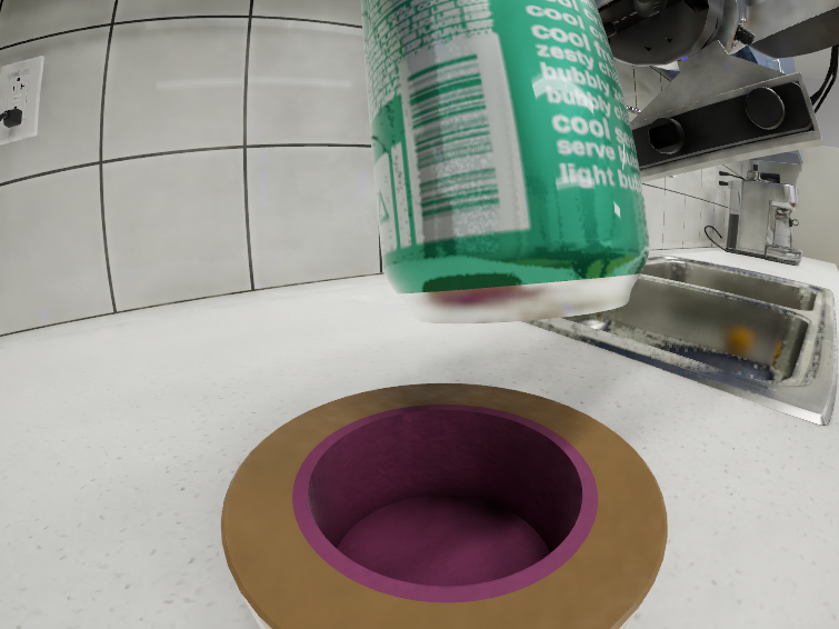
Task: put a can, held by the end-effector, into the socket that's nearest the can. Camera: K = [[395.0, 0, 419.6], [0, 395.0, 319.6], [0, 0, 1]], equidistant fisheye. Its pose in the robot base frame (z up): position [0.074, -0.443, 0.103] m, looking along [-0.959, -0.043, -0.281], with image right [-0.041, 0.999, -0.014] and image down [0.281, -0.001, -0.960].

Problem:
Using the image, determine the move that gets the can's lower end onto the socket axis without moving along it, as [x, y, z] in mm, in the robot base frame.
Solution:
[14.6, -16.3, 0.0]
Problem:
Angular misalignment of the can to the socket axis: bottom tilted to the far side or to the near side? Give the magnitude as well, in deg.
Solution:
near side, 9.8 degrees
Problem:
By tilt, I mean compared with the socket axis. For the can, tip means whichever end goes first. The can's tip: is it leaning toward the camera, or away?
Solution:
toward
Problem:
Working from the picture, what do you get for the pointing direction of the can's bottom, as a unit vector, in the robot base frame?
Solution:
[0.18, 0.10, -0.98]
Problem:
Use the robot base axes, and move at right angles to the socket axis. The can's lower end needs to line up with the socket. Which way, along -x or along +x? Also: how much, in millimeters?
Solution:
+x, 14.6 mm
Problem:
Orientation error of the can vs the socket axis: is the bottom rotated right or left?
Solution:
right
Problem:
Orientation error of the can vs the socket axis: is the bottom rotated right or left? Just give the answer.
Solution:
right
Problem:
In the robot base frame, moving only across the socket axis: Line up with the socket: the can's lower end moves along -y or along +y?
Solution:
-y
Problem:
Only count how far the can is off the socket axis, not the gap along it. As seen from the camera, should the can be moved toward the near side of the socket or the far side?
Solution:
near
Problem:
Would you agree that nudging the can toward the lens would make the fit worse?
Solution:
No
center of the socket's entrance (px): (445, 475)
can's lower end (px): (521, 308)
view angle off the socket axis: 51.1 degrees
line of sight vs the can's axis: 84.9 degrees
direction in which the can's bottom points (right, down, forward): [0.10, 0.99, 0.10]
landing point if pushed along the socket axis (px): (510, 437)
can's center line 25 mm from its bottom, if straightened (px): (524, 191)
